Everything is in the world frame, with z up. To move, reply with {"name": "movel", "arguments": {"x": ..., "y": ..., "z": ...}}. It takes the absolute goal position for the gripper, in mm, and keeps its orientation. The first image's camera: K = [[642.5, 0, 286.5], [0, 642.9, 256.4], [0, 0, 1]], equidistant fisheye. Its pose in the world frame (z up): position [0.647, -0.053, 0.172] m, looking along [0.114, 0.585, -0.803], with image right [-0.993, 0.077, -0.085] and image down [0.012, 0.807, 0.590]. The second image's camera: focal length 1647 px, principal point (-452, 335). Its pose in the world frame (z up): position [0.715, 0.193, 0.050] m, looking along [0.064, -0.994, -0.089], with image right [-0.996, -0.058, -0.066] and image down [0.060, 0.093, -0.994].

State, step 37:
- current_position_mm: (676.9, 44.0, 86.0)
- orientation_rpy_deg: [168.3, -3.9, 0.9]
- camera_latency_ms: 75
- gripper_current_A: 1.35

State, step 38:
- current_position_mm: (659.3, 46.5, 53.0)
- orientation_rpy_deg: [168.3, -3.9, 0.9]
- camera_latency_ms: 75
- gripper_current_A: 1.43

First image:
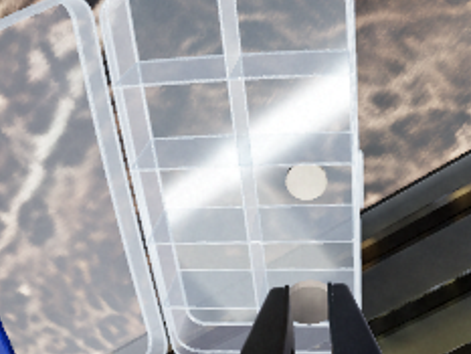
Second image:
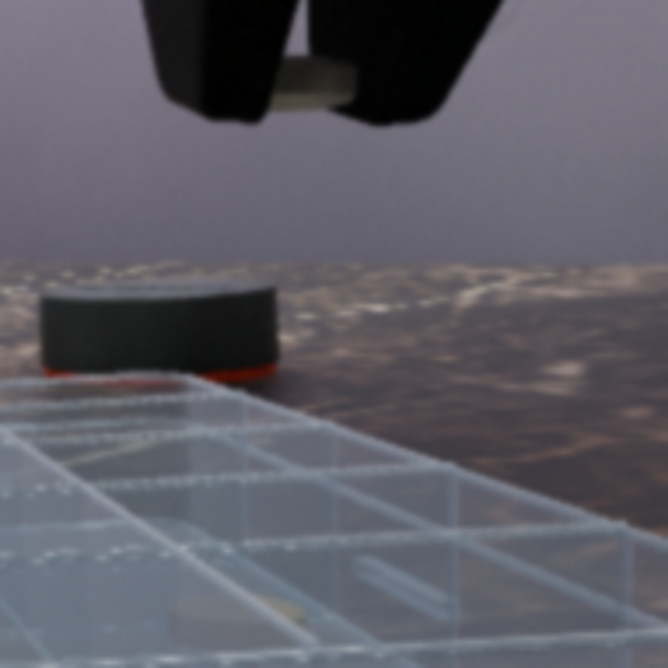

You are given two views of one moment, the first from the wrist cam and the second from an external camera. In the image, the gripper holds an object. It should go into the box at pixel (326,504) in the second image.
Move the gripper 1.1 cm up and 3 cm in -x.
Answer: {"name": "movel", "arguments": {"x": 629.3, "y": 46.5, "z": 64.0}}

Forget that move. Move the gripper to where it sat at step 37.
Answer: {"name": "movel", "arguments": {"x": 676.9, "y": 44.0, "z": 86.0}}
